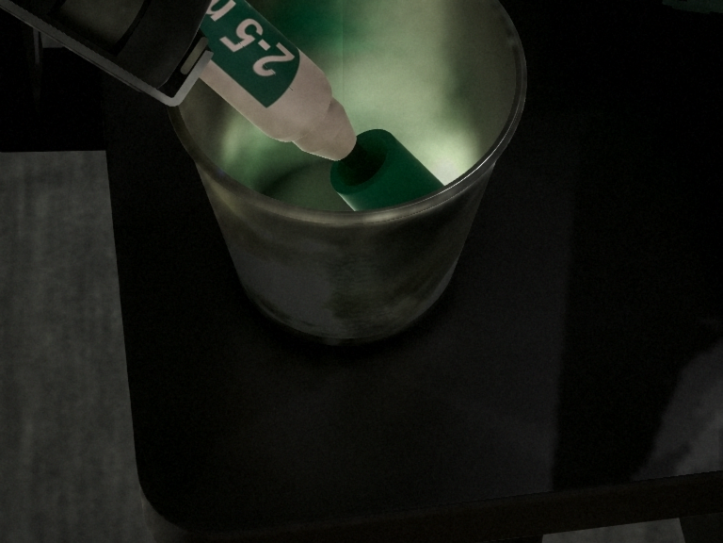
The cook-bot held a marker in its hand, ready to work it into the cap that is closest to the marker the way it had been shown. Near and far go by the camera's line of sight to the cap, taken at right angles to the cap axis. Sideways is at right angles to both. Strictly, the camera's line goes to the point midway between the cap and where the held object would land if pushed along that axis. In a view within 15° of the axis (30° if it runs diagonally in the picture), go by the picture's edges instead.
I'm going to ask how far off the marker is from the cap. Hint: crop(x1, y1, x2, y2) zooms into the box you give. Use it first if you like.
crop(260, 60, 440, 240)
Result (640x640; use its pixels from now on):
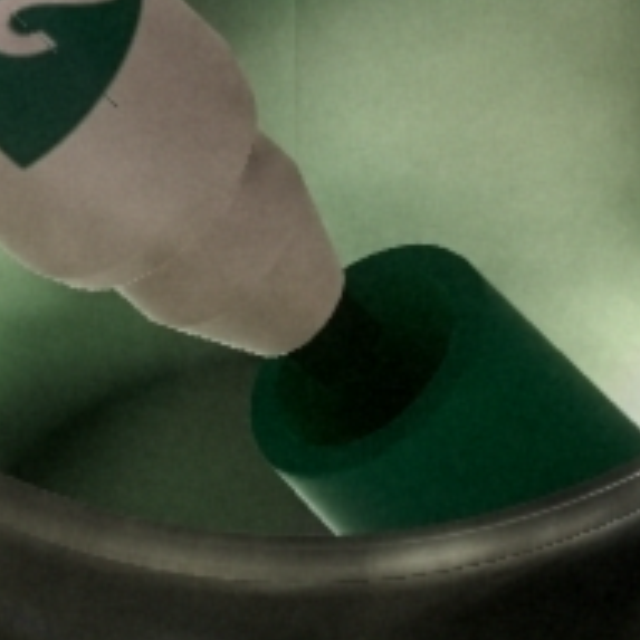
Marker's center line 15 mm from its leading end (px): (202, 213)
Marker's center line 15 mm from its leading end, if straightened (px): (218, 206)
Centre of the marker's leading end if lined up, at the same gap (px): (325, 318)
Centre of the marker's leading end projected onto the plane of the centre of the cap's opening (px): (404, 399)
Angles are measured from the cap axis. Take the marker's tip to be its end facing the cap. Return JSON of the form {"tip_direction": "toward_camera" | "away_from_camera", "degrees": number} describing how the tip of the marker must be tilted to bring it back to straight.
{"tip_direction": "away_from_camera", "degrees": 2.3}
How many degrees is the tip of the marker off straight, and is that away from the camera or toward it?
2.3°, toward the camera
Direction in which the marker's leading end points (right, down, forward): [0.61, 0.51, 0.60]
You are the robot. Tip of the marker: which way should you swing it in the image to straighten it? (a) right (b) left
b
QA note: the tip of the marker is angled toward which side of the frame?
Right
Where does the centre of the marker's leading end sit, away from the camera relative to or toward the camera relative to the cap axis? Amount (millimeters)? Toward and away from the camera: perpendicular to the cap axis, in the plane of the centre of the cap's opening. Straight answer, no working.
5.5 mm toward
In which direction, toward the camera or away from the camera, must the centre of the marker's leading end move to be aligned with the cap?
Away
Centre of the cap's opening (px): (364, 357)
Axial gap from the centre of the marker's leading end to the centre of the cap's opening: 4.0 mm
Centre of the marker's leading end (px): (366, 359)
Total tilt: 4.1 degrees
